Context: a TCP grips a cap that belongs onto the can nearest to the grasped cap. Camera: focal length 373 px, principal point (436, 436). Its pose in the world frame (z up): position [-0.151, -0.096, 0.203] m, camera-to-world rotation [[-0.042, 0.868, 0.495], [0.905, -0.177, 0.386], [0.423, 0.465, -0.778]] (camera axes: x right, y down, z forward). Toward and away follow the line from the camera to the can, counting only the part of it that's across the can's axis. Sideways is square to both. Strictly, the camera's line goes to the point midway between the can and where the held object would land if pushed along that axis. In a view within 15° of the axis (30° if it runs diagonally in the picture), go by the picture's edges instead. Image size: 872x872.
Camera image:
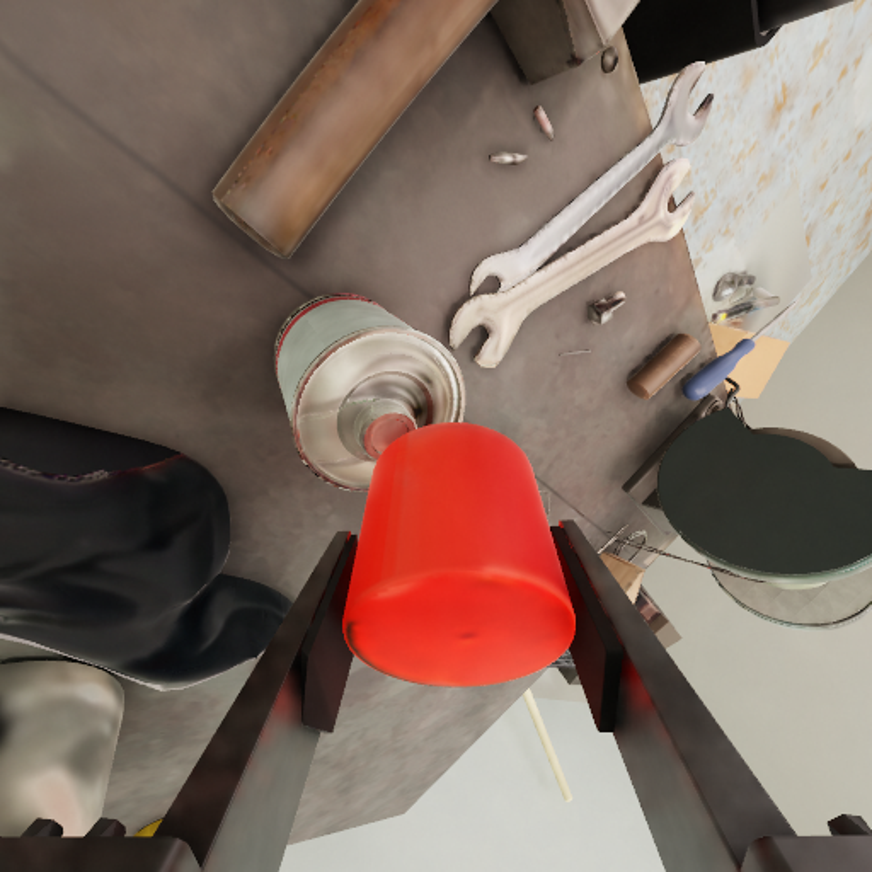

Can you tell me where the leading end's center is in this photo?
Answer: (452, 489)
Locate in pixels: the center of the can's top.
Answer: (390, 437)
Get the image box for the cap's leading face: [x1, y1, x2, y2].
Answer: [371, 422, 533, 542]
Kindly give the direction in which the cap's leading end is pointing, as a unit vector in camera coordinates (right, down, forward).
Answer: [0.01, -0.58, 0.81]
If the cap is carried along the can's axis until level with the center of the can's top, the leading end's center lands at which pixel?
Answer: (425, 455)
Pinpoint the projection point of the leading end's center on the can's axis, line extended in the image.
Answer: (414, 472)
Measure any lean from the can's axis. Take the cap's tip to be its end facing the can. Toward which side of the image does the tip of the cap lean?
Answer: Right
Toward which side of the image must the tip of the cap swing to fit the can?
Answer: Left
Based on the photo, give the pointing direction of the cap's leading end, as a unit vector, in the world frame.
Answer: [-0.10, 0.42, -0.90]
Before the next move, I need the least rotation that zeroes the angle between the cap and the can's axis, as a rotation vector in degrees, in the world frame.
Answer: [-25, -6, 0]
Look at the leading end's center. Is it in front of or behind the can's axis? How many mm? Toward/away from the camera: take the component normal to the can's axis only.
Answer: behind, 17.0 mm
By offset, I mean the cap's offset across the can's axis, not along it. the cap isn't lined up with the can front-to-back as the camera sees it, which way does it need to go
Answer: forward, toward the camera
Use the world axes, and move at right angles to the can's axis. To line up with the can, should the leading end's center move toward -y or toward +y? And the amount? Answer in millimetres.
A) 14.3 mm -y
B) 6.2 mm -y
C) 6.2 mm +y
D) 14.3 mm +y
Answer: A
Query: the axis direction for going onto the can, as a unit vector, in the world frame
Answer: [0.00, 0.00, -1.00]
